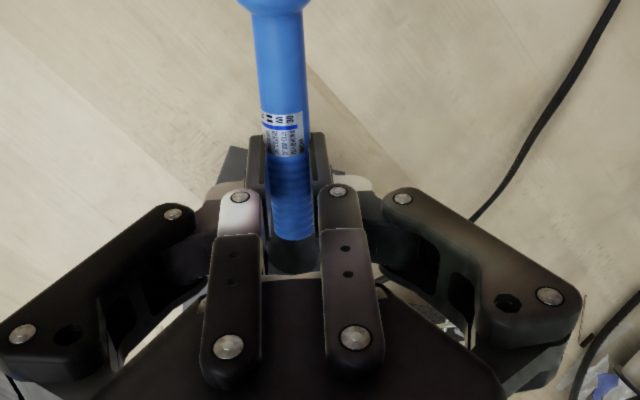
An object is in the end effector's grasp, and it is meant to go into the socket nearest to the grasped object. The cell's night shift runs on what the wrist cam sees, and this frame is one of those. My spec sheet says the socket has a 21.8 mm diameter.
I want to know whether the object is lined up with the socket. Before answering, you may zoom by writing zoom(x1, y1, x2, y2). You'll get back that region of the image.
zoom(140, 110, 390, 360)
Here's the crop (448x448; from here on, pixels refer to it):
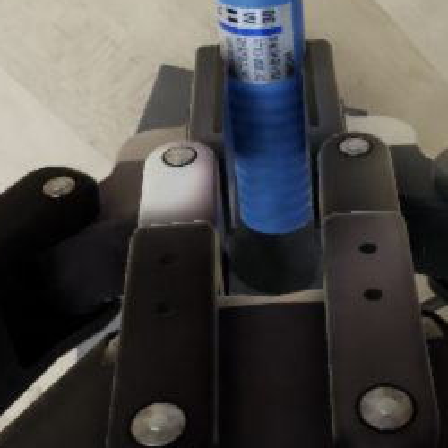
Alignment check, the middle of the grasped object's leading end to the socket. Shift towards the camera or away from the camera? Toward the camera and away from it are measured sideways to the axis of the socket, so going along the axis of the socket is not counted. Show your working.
Leading end at [277, 211], socket at [274, 255]
Gap along the axis ≈ 5.6 mm
Pushed straight in, it lands at [273, 227]
Its miss has a component of 26.1 px away from the camera
Scale that way ≈ 3.39 px/mm
Offset = 26.1 / 3.39 = 7.7 mm
Final answer: towards
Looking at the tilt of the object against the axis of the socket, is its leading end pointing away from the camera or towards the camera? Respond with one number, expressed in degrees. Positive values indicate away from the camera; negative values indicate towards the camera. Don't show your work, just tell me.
-9
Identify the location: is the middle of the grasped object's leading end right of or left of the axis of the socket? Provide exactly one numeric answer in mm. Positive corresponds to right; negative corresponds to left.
-1.9
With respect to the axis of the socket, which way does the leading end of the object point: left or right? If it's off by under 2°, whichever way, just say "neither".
right
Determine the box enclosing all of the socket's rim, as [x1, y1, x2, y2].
[225, 217, 322, 295]
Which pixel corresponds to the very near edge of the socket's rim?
[264, 293]
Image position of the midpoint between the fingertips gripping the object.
[267, 85]
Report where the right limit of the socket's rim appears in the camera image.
[321, 268]
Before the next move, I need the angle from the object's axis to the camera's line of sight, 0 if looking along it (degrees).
53
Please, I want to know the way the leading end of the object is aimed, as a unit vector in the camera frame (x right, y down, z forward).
[0.04, 0.83, 0.56]
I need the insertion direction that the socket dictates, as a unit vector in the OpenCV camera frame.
[-0.21, 0.69, 0.69]
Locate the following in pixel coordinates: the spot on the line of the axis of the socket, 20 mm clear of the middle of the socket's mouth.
[291, 195]
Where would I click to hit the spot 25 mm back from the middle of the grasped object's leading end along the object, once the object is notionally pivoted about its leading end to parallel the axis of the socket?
[299, 131]
